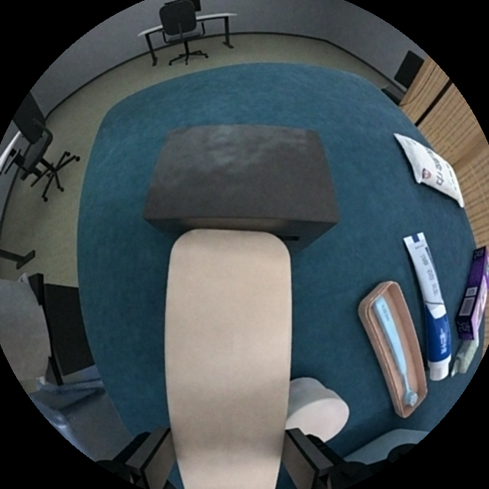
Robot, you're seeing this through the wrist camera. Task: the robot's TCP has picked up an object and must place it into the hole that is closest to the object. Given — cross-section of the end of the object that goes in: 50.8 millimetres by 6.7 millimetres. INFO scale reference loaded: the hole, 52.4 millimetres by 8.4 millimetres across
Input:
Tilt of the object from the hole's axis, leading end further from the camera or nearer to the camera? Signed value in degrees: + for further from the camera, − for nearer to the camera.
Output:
4

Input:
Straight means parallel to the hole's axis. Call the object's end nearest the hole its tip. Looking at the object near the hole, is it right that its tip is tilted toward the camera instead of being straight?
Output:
No

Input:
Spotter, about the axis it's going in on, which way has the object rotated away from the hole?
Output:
Clockwise

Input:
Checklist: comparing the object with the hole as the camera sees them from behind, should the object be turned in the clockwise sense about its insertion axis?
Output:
No

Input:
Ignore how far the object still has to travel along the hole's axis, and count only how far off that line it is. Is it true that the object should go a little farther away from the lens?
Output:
Yes

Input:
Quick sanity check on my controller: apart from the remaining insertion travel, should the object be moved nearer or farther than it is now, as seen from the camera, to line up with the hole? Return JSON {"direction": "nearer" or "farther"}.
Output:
{"direction": "farther"}

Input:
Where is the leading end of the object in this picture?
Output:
[231, 231]

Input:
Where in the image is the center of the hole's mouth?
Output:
[247, 237]

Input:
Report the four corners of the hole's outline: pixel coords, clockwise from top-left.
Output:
[193, 233], [302, 236], [297, 240], [197, 238]

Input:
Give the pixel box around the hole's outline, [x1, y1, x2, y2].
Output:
[193, 233, 302, 240]

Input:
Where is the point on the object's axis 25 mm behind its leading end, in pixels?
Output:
[229, 289]

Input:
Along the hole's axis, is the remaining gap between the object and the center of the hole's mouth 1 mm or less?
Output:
yes

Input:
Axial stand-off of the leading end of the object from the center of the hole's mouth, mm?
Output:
0.5 mm

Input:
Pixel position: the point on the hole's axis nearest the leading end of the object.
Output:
[247, 238]

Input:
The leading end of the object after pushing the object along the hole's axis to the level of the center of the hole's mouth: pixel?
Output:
[231, 230]

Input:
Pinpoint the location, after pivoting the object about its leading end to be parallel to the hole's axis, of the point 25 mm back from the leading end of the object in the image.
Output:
[229, 289]
